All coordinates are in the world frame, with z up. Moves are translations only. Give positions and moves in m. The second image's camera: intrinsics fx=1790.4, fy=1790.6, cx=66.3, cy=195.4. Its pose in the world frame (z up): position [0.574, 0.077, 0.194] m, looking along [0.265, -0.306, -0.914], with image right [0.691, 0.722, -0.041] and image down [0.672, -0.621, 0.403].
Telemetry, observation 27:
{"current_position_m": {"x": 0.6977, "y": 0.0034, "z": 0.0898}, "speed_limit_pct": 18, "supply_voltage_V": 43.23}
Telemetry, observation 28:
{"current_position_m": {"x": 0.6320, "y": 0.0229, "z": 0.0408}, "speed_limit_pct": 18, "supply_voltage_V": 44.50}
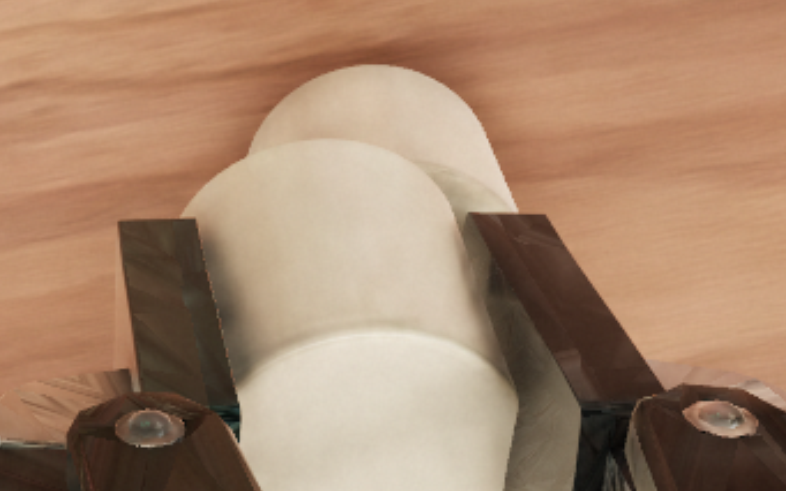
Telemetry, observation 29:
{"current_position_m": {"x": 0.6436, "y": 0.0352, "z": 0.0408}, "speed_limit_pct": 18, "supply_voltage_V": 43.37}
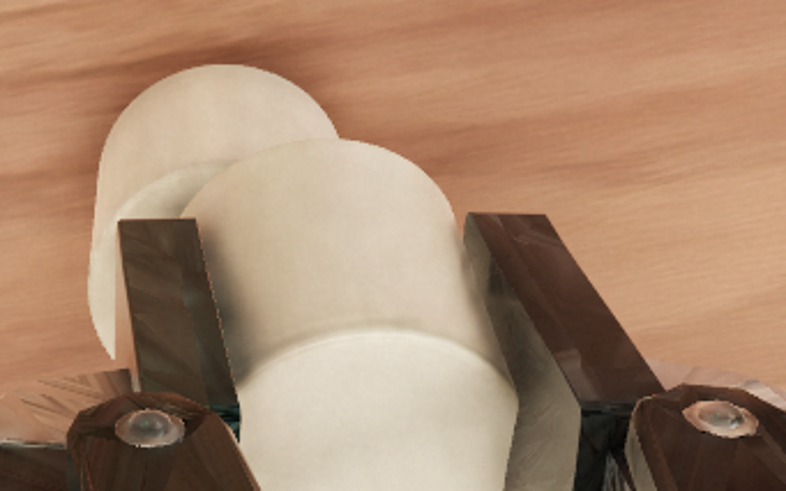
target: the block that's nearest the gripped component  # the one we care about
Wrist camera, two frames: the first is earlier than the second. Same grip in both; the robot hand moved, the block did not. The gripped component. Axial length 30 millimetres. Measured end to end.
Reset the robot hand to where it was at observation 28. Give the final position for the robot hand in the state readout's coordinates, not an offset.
{"x": 0.6320, "y": 0.0229, "z": 0.0408}
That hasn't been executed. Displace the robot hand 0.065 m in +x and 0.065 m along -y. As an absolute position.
{"x": 0.7086, "y": -0.0298, "z": 0.0408}
